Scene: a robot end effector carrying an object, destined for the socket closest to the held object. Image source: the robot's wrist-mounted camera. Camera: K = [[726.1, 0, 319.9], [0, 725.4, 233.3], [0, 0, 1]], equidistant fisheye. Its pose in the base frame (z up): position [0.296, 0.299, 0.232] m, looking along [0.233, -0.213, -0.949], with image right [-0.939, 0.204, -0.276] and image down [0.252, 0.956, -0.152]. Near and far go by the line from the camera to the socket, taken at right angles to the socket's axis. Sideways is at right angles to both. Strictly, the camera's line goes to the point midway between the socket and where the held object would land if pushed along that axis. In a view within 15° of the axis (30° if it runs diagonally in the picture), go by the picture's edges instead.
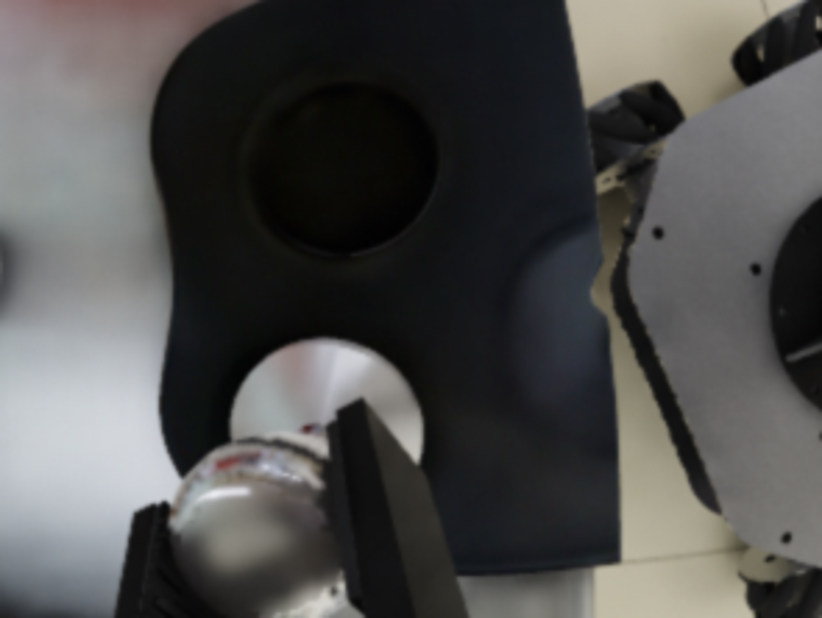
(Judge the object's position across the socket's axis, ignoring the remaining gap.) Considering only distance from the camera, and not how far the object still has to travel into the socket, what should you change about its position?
Move it farther from the camera

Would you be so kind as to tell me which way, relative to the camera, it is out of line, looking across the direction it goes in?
Toward the camera

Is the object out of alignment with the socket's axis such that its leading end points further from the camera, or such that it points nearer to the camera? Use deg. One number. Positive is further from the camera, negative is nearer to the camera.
1

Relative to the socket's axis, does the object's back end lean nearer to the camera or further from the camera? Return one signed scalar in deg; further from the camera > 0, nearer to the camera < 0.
-1

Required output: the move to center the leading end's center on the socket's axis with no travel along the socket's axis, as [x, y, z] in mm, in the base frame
[10.2, 2.2, 0.0]

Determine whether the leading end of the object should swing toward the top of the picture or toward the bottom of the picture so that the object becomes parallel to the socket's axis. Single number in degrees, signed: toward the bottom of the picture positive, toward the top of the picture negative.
13

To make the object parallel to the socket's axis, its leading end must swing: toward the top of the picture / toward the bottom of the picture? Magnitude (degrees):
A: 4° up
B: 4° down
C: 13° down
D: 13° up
C

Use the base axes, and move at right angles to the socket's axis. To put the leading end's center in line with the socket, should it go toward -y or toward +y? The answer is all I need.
+y

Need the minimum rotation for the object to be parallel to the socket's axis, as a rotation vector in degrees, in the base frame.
[12, 3, 0]

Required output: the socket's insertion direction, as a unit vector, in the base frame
[0.00, 0.00, -1.00]

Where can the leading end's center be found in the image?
(327, 431)

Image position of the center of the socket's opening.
(305, 440)

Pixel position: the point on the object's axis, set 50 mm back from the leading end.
(293, 493)

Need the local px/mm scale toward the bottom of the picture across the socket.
3.1

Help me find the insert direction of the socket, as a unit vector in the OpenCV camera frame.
[0.28, 0.15, 0.95]

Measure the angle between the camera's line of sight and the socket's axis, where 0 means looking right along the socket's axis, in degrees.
19°

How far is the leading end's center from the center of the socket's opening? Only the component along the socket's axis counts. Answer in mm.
Can't tell exactly at this size: probably 5 to 29 mm. A closer look would help.

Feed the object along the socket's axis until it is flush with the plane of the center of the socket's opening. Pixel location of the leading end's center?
(334, 428)

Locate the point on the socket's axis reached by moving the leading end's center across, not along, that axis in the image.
(297, 444)
